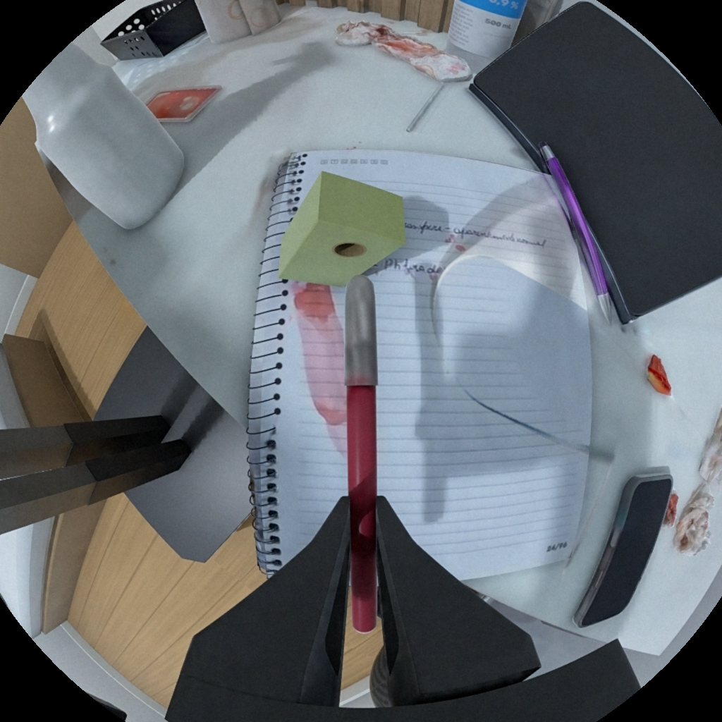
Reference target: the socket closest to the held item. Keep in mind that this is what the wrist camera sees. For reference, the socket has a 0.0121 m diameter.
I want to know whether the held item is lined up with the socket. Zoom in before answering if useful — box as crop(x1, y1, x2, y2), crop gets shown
crop(260, 180, 460, 380)
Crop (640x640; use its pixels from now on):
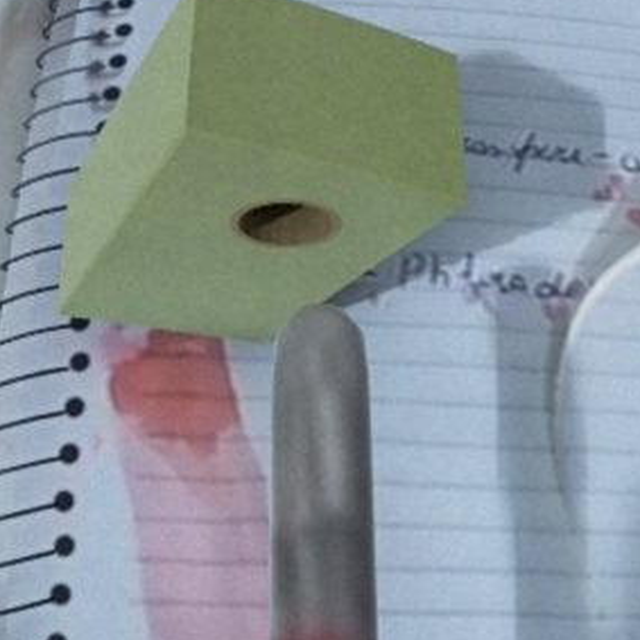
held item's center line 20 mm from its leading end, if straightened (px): x=319, y=474
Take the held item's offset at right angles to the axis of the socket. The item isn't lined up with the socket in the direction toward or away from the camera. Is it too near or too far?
Too near
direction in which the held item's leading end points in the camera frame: [-0.01, -0.99, 0.13]
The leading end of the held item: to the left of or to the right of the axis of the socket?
right
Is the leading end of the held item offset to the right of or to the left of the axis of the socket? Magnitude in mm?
4.2 mm right
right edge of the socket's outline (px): x=334, y=225
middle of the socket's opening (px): x=286, y=224
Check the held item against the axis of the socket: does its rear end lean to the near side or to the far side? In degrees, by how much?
2° to the near side
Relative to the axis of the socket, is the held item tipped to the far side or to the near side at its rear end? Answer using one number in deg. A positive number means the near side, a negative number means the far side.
2
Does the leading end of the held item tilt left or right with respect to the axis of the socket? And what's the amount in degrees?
1° left
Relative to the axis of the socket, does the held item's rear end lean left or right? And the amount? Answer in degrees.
1° right
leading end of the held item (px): x=319, y=309
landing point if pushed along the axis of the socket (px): x=319, y=205
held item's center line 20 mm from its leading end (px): x=321, y=473
